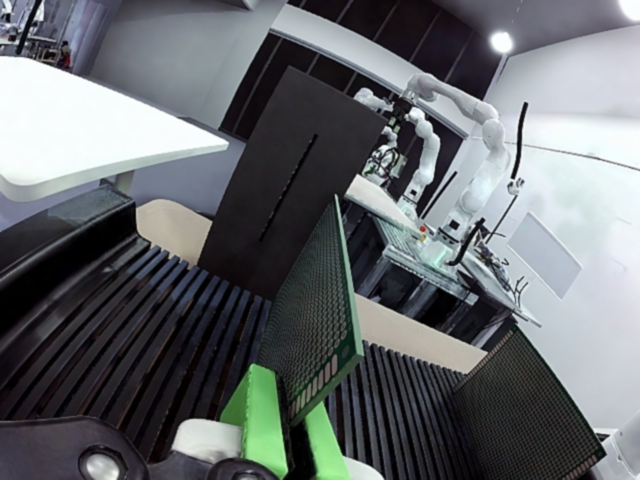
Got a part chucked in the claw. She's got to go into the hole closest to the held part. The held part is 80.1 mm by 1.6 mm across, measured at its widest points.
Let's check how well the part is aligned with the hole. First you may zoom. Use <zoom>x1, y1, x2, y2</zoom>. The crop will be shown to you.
<zoom>100, 90, 490, 480</zoom>
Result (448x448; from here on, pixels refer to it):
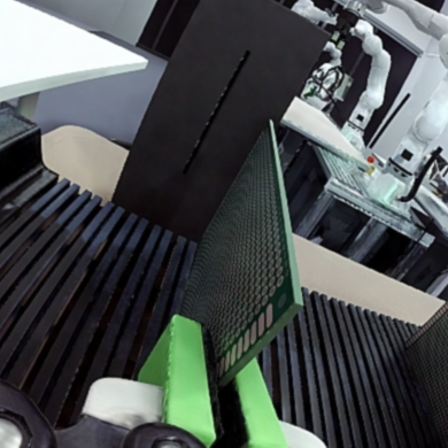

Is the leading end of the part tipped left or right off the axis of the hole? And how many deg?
1 degree right

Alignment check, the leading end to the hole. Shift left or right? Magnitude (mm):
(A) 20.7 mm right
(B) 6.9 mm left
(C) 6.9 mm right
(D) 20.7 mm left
D

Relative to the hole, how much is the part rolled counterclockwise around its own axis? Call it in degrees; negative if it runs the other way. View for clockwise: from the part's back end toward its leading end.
0

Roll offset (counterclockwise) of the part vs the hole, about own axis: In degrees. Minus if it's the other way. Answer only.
0

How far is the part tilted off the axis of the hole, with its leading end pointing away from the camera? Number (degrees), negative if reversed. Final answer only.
1

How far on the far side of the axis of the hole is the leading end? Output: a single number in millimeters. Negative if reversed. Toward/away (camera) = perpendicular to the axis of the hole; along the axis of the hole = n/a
27.5

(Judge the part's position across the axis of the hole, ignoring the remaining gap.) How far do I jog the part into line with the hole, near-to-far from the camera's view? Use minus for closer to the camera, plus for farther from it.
-27.5 mm
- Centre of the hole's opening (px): (213, 115)
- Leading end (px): (232, 186)
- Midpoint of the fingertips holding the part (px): (197, 359)
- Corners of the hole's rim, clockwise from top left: (246, 49), (250, 52), (185, 174), (181, 172)
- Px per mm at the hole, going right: 1.8
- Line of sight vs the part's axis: 24 degrees

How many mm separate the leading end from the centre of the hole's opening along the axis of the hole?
Hard to tell from nearly end-on: roughly 18 to 37 mm. A side view would help.
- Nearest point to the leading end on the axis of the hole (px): (207, 125)
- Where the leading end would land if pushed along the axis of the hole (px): (235, 169)
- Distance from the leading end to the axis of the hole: 34.4 mm
